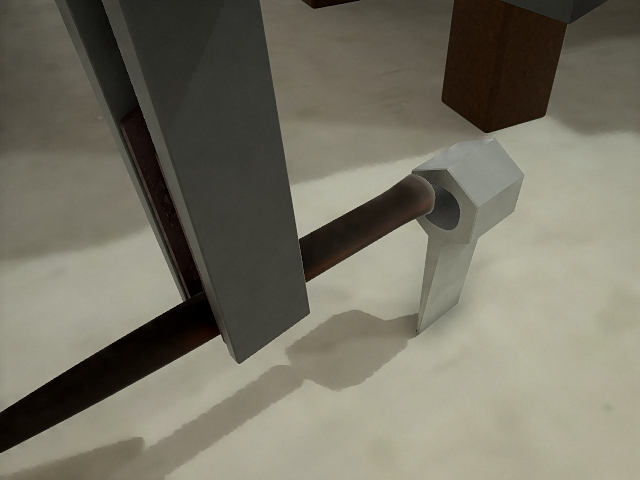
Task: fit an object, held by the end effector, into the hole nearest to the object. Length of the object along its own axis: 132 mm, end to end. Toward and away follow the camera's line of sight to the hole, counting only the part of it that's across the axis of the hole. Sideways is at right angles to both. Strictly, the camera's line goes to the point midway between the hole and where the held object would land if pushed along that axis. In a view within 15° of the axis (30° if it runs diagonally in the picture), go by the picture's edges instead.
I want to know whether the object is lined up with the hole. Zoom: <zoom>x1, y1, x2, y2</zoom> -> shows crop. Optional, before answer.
<zoom>310, 90, 530, 310</zoom>
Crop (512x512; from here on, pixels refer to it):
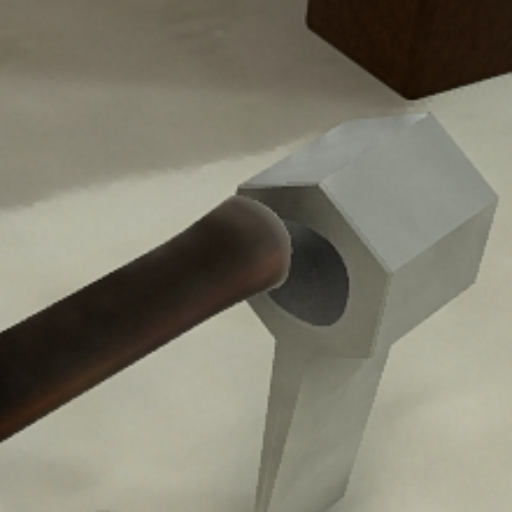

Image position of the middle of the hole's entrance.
[301, 273]

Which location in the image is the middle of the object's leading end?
[261, 237]

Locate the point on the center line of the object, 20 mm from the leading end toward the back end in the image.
[137, 308]

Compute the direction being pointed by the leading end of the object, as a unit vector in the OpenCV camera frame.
[0.76, -0.43, 0.48]

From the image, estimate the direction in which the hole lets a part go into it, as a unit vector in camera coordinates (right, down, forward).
[0.72, -0.44, 0.54]

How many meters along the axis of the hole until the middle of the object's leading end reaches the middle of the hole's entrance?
0.0053 m

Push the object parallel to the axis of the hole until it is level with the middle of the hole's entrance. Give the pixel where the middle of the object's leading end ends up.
[289, 219]

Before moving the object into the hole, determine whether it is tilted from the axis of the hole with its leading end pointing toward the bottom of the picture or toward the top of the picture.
down

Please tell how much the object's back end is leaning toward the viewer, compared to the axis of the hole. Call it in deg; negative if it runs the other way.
-3

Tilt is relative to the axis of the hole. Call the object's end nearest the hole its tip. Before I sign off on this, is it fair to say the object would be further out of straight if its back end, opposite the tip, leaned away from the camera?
Yes

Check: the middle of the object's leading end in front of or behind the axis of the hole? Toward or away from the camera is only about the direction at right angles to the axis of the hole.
in front

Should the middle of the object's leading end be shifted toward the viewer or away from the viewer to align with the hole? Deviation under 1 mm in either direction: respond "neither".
away
